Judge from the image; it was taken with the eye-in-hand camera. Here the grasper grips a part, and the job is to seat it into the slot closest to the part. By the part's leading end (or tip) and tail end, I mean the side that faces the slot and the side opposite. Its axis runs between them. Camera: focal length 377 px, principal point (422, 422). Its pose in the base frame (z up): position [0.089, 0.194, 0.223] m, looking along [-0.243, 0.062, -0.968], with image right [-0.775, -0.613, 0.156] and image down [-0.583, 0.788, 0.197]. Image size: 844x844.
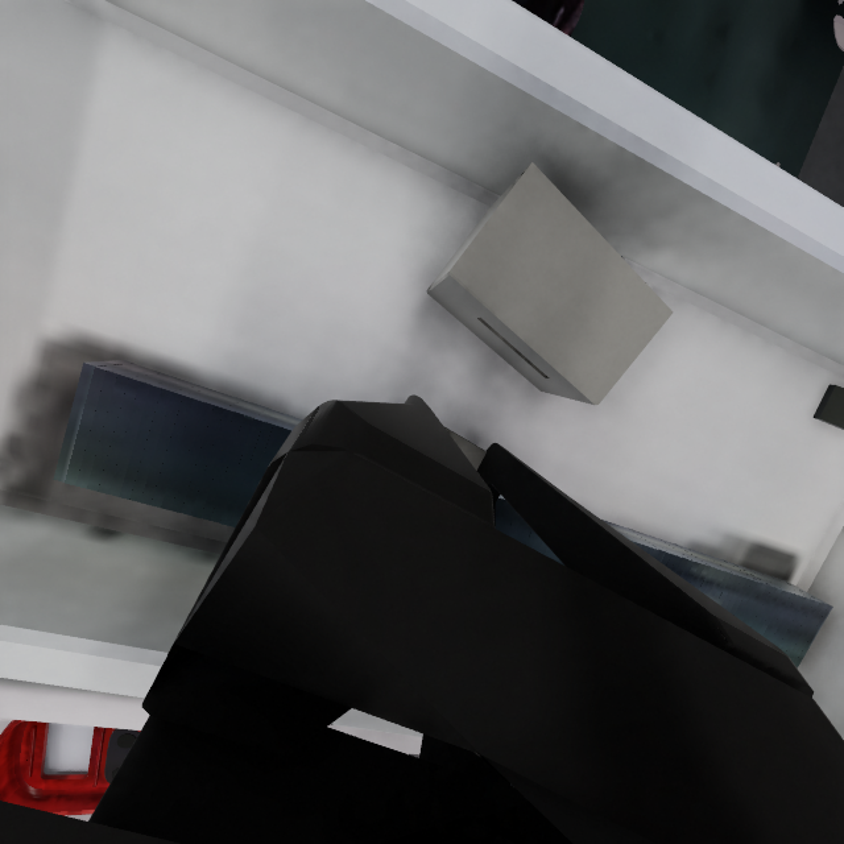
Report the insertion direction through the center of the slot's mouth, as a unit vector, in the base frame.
[0.00, -1.00, 0.00]

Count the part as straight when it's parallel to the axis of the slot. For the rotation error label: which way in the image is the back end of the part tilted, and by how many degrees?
Right, 8°

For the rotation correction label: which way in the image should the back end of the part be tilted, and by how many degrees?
Left, 8°

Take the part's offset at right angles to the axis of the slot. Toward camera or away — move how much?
2.5 mm toward the camera.

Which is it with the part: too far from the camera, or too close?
Too far from the camera, 2.5 mm.

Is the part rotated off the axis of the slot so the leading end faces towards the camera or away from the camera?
Away

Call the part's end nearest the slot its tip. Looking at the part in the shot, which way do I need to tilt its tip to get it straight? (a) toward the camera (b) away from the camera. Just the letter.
a

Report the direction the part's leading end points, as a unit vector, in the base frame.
[0.09, -0.98, -0.16]

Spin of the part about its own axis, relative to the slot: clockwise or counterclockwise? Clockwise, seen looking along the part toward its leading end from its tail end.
Counterclockwise

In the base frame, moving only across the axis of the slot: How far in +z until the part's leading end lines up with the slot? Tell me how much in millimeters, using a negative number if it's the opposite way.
2.5
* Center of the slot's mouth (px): (513, 348)
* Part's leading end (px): (449, 429)
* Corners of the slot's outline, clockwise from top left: (476, 318), (480, 317), (549, 378), (544, 377)
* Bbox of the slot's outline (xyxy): [476, 317, 549, 378]
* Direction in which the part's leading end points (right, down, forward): [0.50, -0.86, 0.07]
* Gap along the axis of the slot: 31.4 mm
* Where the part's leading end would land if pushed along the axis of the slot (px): (512, 349)
